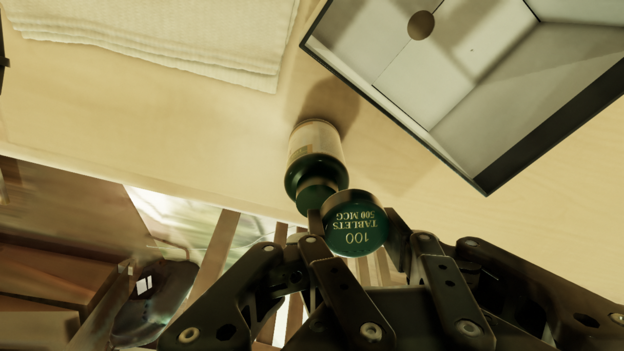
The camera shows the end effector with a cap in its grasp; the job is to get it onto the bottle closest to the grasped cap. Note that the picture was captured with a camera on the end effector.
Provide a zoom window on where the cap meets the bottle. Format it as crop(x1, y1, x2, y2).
crop(260, 100, 420, 260)
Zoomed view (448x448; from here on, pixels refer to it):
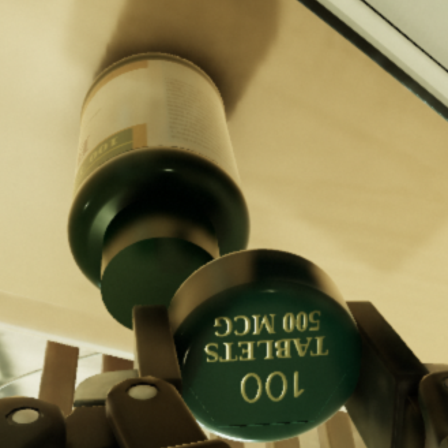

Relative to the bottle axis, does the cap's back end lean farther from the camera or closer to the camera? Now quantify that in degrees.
closer, 5 degrees

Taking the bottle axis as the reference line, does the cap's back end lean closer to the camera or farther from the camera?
closer

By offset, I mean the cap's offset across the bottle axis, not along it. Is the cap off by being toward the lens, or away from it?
Toward the lens, 4.8 mm.

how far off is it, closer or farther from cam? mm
closer, 4.8 mm
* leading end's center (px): [254, 326]
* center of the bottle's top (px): [162, 288]
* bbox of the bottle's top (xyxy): [100, 236, 224, 336]
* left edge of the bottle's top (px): [100, 296]
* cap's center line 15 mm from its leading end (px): [265, 370]
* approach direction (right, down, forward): [-0.02, -0.53, 0.85]
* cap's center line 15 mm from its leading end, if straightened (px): [265, 375]
